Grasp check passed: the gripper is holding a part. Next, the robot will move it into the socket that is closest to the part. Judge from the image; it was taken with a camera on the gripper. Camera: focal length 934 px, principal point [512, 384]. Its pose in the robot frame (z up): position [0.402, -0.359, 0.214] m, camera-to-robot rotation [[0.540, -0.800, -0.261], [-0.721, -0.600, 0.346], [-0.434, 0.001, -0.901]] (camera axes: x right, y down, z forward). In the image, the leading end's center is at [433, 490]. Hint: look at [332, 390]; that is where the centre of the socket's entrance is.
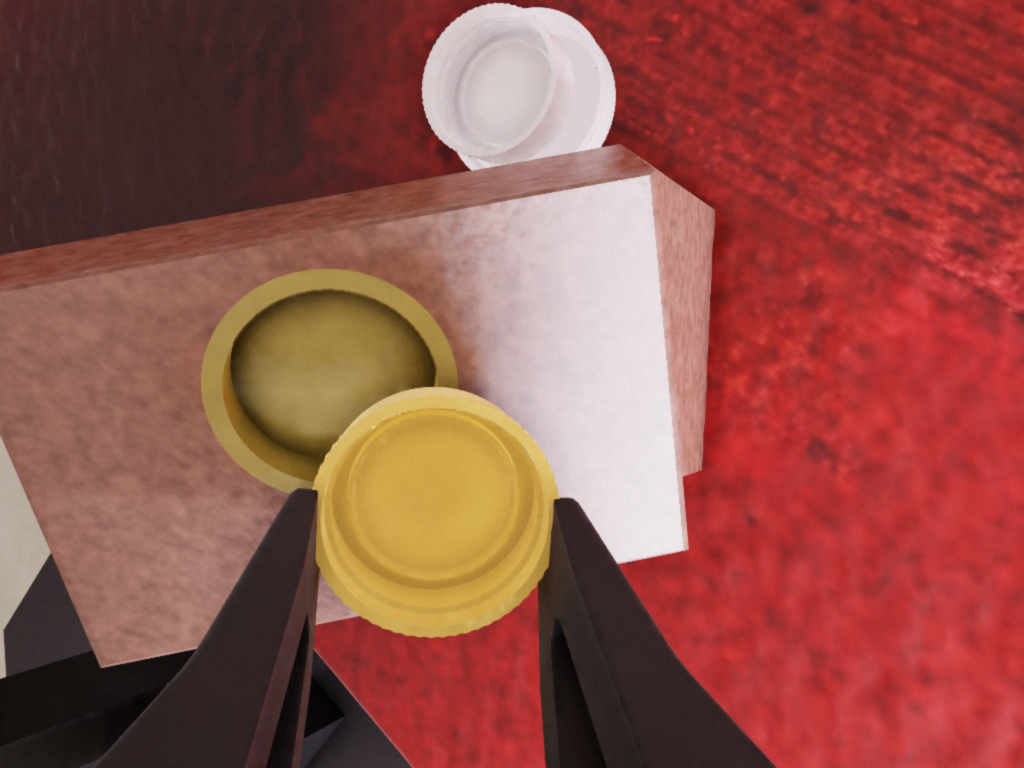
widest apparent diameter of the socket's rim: 216 px
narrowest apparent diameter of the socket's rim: 193 px
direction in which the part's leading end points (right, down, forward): [-0.11, -0.17, 0.98]
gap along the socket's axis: 0.018 m
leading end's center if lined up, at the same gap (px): [324, 445]
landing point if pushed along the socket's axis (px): [428, 432]

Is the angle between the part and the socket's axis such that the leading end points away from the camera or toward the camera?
away

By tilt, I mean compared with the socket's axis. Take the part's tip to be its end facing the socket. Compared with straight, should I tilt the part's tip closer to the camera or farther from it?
Closer to the camera.

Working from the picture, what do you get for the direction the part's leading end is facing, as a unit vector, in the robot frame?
[-0.18, 0.52, -0.83]

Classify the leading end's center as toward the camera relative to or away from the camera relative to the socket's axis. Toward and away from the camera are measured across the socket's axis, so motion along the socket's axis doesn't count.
away

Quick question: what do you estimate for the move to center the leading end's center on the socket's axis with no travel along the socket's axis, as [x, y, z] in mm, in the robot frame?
[-1.2, 12.6, 10.5]
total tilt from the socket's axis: 13.6 degrees
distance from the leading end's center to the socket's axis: 0.016 m
